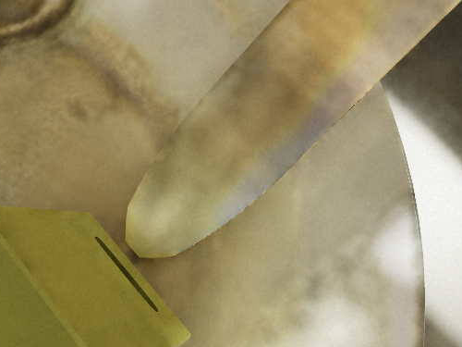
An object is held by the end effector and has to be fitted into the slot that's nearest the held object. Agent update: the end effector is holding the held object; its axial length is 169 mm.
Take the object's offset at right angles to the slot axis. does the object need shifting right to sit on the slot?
yes
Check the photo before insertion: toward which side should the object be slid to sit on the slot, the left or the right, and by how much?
The right, 2.2 mm
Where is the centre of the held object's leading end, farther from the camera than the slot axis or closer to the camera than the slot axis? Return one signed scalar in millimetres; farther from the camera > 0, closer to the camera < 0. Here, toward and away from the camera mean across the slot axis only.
-6.6
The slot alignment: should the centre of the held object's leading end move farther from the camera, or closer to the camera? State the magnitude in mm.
6.6 mm farther
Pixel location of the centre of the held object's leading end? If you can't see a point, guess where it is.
(132, 248)
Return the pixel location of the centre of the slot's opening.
(126, 273)
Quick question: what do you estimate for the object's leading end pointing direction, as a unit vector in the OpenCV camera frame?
[-0.70, 0.67, 0.25]
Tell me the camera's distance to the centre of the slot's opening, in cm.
8.3 cm
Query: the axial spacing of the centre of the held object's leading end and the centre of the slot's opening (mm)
7.0
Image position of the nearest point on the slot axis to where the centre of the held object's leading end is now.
(150, 247)
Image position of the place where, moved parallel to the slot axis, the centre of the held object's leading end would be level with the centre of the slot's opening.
(105, 276)
